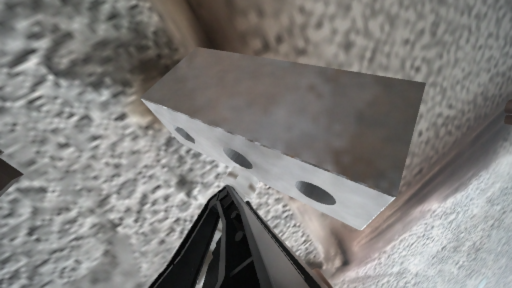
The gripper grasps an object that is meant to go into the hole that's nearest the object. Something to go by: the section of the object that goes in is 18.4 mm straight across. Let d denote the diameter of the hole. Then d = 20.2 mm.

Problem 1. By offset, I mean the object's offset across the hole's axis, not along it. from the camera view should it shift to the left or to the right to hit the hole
to the left
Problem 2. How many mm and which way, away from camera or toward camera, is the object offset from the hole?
3.1 mm toward the camera.
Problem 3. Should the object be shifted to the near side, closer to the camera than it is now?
No
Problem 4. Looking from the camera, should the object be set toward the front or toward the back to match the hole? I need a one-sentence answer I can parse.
It should be set toward the back.
